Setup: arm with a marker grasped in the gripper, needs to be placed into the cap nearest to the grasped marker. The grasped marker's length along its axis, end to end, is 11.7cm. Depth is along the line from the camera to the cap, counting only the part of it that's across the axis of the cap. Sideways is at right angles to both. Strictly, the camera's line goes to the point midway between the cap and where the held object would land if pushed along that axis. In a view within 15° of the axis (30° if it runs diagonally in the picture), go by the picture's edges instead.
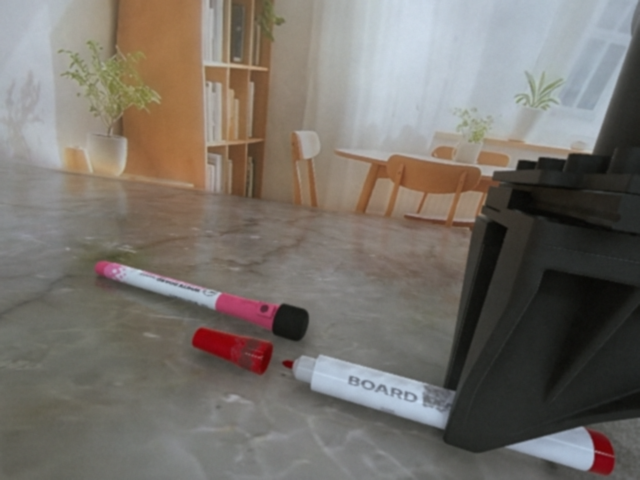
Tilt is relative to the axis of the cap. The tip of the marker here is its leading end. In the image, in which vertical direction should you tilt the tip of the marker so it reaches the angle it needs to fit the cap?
Up

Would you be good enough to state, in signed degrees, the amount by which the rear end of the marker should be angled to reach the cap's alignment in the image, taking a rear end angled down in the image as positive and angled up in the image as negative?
+2°

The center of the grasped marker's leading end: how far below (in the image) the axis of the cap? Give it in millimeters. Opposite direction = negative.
-1

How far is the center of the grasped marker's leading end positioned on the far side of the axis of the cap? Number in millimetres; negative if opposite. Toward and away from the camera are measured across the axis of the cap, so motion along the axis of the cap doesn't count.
0
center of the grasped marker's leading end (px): (281, 362)
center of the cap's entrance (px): (266, 358)
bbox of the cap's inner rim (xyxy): [259, 343, 272, 374]
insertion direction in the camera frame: [-0.95, -0.21, 0.23]
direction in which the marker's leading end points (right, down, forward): [-0.96, -0.18, 0.22]
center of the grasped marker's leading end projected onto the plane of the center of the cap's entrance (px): (267, 357)
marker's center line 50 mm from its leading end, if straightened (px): (401, 400)
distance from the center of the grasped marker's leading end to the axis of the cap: 1 mm
